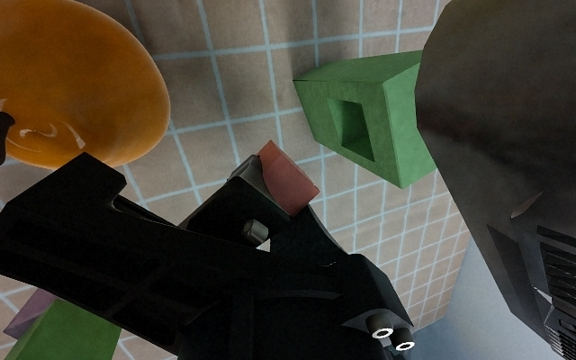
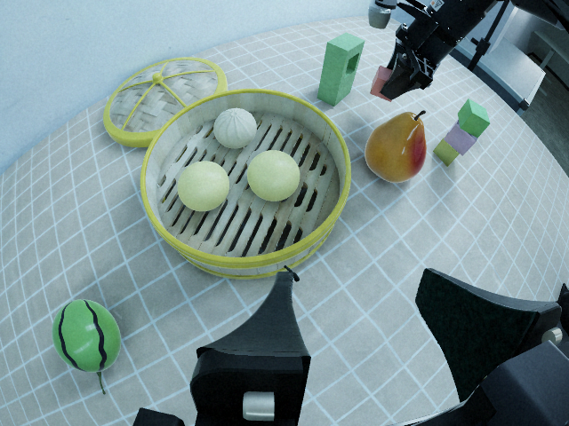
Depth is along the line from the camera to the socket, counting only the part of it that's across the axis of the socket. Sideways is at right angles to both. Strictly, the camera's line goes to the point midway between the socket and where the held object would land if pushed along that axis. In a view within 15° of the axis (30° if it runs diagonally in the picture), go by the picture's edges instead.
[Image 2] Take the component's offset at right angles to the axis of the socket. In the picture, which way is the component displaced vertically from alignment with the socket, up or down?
Down
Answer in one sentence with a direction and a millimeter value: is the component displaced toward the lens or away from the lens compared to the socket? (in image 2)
It is displaced 8.5 mm away from the lens.
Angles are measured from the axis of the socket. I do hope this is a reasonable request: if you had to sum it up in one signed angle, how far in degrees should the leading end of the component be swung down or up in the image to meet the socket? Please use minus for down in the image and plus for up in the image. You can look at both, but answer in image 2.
+6°
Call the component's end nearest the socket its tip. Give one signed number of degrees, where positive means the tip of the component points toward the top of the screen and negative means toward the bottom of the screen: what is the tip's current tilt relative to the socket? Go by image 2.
-6
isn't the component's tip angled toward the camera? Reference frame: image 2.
yes
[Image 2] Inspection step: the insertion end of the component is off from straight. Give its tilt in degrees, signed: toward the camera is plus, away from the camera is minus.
18°
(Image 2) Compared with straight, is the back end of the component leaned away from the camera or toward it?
Away from the camera
